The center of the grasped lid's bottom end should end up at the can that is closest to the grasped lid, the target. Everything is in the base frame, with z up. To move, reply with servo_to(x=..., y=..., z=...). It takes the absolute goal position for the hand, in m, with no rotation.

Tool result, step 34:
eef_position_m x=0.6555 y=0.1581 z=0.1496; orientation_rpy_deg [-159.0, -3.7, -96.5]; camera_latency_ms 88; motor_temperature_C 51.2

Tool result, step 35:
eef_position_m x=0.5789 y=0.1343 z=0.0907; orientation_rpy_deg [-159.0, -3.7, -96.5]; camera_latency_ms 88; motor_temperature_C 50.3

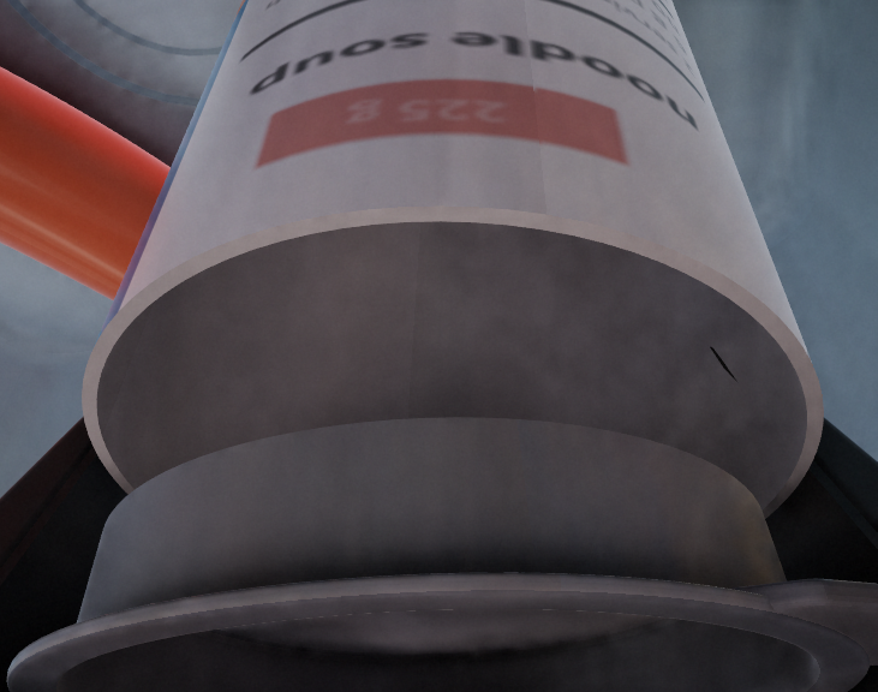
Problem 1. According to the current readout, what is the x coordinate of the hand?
0.5789 m

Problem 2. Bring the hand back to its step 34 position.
servo_to(x=0.6555, y=0.1581, z=0.1496)

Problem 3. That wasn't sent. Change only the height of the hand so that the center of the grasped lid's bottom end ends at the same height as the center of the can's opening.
servo_to(x=0.5789, y=0.1343, z=0.0855)
